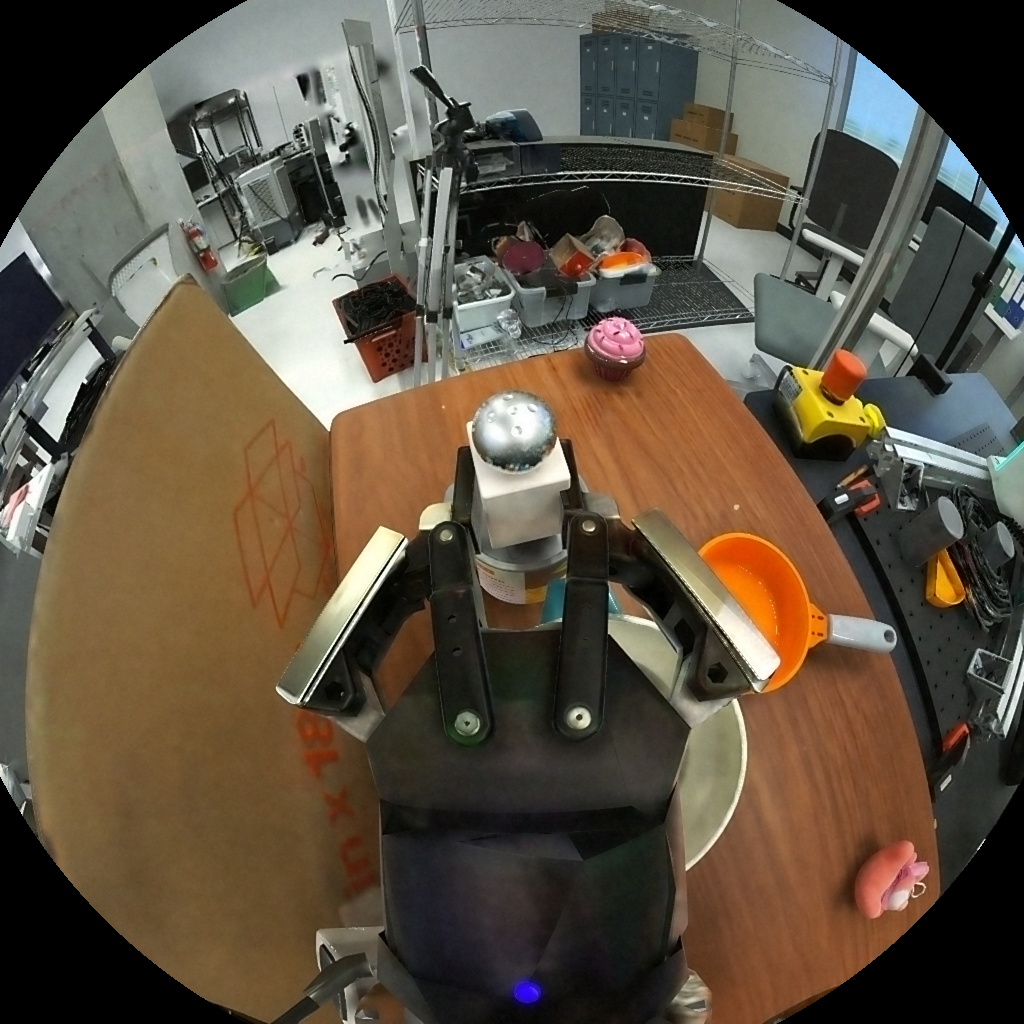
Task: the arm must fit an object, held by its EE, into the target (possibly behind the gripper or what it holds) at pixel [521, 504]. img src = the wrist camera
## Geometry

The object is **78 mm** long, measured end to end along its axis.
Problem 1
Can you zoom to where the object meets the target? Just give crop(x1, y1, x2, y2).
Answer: crop(340, 290, 700, 650)
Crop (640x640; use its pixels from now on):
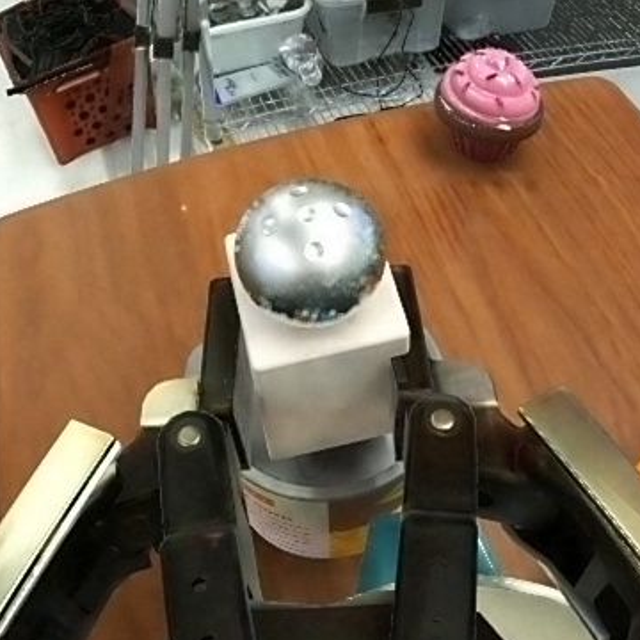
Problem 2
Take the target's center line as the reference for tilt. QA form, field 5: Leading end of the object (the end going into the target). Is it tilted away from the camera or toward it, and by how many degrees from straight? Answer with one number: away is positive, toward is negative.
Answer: 11.2°
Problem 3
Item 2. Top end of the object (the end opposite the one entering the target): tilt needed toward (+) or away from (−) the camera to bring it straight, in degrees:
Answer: -11.2°
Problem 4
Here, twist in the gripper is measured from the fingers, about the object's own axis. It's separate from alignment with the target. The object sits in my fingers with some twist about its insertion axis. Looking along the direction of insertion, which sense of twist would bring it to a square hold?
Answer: Clockwise
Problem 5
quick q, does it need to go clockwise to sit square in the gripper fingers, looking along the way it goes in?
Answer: yes
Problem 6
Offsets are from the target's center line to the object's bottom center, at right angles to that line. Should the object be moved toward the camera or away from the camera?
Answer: away from the camera
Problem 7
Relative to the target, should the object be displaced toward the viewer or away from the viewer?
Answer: Away from the viewer
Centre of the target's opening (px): x=323, y=382
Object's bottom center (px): x=323, y=382
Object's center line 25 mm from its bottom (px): x=319, y=345
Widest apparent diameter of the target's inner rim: 224 px
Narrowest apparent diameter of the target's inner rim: 190 px
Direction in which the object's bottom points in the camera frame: [0.06, 0.31, 0.95]
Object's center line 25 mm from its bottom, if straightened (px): x=319, y=326
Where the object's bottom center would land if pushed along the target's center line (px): x=323, y=390
